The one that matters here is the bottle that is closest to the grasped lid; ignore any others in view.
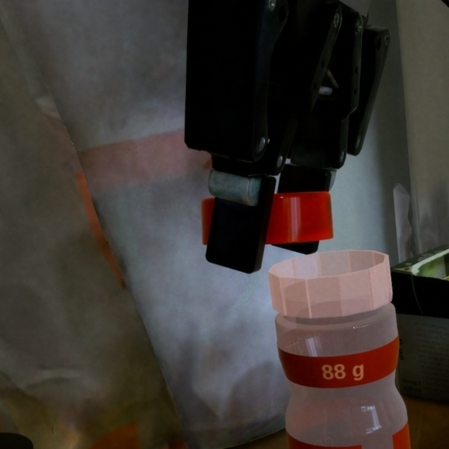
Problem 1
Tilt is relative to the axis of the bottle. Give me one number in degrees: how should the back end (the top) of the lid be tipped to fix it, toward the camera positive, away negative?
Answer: +8°
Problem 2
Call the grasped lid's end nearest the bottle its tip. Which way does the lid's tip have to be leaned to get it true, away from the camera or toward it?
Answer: Away
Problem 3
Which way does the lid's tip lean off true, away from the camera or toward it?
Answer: Toward
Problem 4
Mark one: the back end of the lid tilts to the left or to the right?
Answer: right
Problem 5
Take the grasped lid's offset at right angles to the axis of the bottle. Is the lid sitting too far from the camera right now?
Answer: Yes
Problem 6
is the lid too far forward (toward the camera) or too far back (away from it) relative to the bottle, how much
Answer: too far back, 13.0 mm
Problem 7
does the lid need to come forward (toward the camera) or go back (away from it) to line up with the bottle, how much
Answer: forward, 13.0 mm
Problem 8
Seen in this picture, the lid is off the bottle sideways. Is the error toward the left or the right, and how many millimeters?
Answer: Toward the left, 23.1 mm
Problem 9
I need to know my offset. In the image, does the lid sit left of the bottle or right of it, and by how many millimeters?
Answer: Left of it, 23.1 mm
